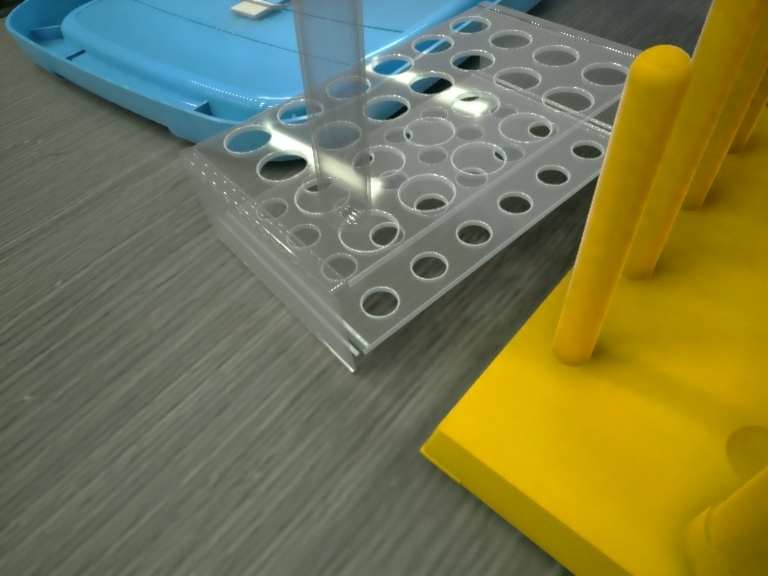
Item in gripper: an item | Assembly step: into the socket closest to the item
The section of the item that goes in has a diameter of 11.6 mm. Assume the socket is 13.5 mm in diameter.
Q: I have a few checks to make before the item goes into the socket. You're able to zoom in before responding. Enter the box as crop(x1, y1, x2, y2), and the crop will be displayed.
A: crop(180, 80, 440, 340)
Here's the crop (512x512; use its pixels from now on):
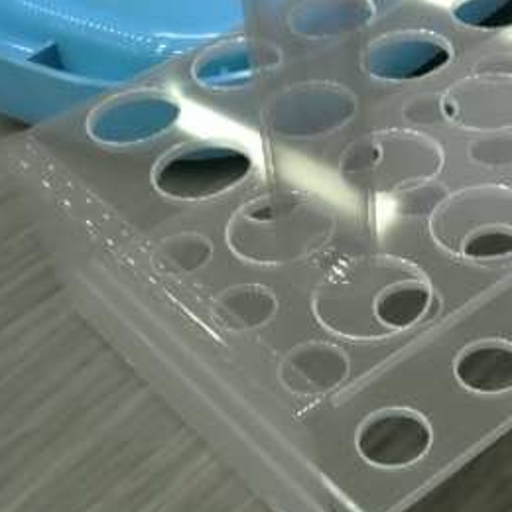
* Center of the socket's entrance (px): x=371, y=294
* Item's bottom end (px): x=331, y=288
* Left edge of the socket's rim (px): x=314, y=304
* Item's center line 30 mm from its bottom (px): x=308, y=51
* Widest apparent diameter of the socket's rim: 114 px
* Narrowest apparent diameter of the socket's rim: 78 px
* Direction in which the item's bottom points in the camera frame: [0.02, 0.69, 0.73]
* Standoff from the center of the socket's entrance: 1.0 mm
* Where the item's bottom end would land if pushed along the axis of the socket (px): x=332, y=294
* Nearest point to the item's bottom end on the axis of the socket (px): x=370, y=288
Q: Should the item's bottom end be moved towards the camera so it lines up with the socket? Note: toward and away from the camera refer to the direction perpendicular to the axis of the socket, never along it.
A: Yes
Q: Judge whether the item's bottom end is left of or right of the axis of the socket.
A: Left
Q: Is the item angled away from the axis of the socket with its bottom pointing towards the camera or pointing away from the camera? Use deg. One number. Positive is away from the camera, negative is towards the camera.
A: -3
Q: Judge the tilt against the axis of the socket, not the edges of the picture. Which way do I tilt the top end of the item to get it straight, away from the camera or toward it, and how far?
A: Toward the camera, 3 degrees
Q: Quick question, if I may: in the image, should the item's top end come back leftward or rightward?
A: It should come back 4° leftward.
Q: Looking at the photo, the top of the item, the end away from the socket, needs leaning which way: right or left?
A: left
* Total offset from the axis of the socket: 4.8 mm
